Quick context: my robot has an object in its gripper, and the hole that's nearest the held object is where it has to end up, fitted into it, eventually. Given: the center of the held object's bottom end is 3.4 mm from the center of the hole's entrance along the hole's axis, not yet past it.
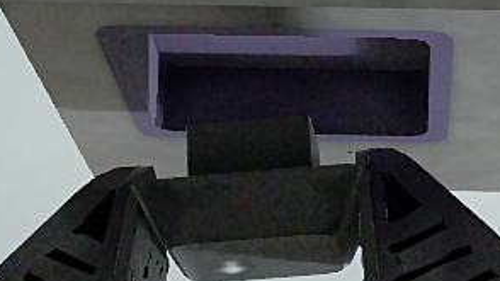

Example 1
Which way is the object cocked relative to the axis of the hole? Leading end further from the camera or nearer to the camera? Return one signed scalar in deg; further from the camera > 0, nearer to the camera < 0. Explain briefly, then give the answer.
If it were straight, the object would be seen about 72° from end-on
It's seen about 73° from end-on
Its back end leans 73 - 72 = 1° further from the camera, so its leading end points nearer to the camera
Answer: -1
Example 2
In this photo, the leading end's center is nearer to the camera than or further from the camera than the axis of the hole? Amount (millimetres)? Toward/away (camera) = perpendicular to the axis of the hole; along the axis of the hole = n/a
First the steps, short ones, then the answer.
Leading end at [254, 138], hole at [283, 88]
Gap along the axis ≈ 3.4 mm
Pushed straight in, it lands at [256, 99]
Its miss has a component of 12.1 px further from the camera
Scale that way ≈ 4.0 px/mm
Offset = 12.1 / 4.0 = 3.0 mm
Answer: further, 3.0 mm
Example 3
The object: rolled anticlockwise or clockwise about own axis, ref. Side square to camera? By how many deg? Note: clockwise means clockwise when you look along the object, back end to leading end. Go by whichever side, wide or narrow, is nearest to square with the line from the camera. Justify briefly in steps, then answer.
Across its leading end, its midline runs from [194, 143] to [314, 133]
Square to the camera, that would run from [193, 141] to [314, 135]
So it's rolled about 6° anticlockwise
Answer: anticlockwise, 6°
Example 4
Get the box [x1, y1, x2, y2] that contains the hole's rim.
[117, 33, 430, 136]
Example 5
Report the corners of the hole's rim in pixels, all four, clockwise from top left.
[117, 33], [430, 38], [427, 136], [157, 131]
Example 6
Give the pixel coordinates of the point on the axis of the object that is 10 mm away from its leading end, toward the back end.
[260, 257]
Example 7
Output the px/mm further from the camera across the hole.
4.1
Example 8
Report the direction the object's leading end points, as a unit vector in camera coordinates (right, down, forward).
[-0.06, -0.93, 0.35]
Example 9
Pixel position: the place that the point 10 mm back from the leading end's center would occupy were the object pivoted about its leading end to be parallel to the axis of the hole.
[247, 257]
